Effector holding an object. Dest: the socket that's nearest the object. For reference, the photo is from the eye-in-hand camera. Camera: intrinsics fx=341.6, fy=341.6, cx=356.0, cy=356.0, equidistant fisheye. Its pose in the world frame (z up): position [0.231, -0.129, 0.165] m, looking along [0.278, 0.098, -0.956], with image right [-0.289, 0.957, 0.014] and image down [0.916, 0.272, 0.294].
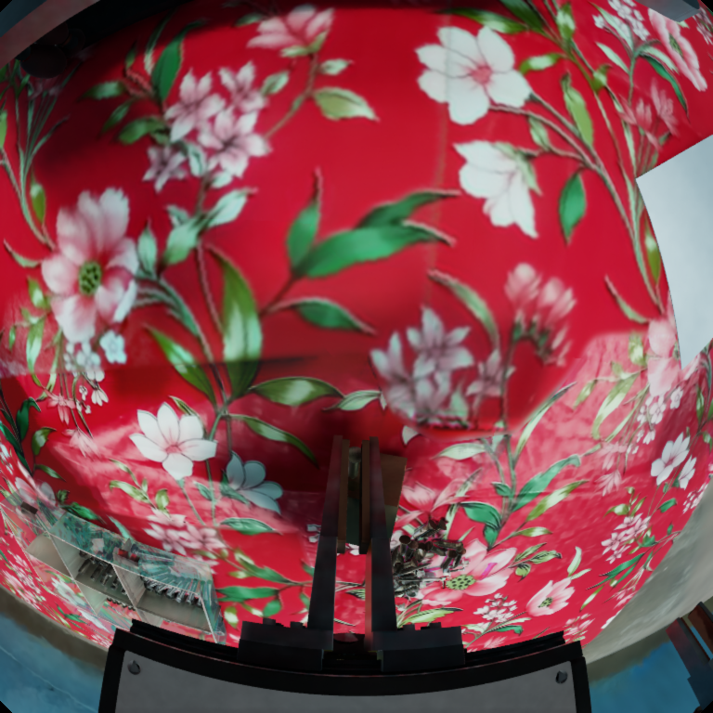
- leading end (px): (352, 478)
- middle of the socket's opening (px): (352, 485)
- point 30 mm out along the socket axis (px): (358, 432)
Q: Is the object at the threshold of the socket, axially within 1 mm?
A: yes
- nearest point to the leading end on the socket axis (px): (352, 484)
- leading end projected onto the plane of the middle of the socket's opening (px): (352, 479)
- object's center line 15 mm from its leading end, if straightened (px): (355, 453)
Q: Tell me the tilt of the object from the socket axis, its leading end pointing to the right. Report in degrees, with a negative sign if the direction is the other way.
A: 0
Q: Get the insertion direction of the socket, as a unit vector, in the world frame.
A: [0.98, 0.20, 0.00]
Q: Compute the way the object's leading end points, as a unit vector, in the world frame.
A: [0.87, 0.21, -0.44]
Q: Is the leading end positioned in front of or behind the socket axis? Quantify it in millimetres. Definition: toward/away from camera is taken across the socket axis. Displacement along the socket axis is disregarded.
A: 5 mm behind
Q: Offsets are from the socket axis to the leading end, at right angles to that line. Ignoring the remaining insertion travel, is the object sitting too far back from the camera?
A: Yes.
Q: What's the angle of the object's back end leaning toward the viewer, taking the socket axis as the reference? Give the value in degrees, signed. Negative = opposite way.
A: 26
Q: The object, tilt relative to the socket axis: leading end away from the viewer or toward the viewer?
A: away
